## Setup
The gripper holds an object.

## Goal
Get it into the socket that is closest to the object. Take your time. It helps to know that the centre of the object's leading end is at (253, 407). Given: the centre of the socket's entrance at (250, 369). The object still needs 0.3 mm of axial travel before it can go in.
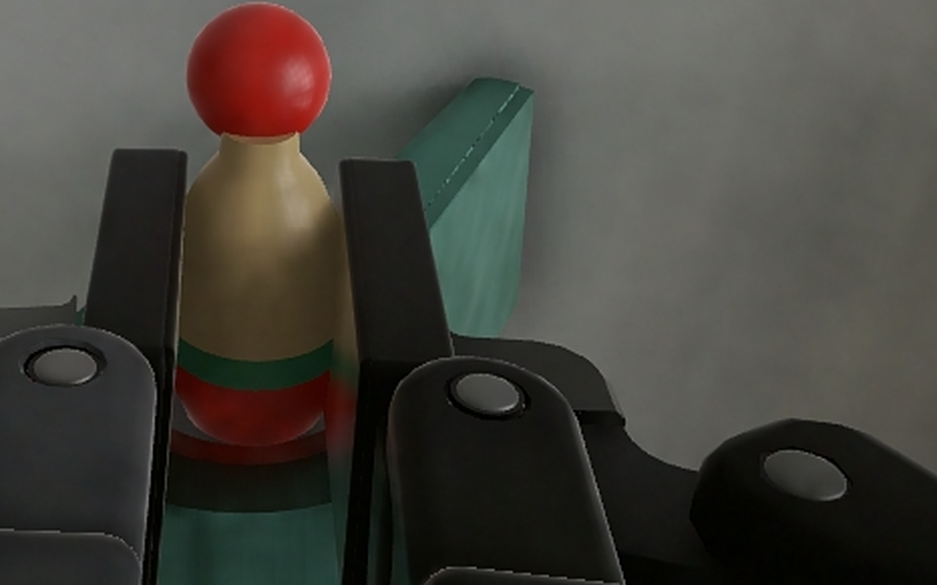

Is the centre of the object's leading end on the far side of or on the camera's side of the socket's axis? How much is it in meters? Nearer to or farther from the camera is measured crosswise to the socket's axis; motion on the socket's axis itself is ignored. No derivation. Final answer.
camera's side, 0.006 m
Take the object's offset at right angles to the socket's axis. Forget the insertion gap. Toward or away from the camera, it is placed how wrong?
Too much toward the camera
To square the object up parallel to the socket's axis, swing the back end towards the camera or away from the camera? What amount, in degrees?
0°
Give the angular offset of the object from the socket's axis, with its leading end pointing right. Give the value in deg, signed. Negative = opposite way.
-1
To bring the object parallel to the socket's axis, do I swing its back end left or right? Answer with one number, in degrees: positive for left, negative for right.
+1
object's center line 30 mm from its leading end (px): (260, 114)
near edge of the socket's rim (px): (251, 445)
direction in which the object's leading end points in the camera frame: [-0.03, 0.89, 0.46]
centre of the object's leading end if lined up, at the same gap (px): (250, 367)
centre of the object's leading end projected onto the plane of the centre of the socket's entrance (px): (253, 410)
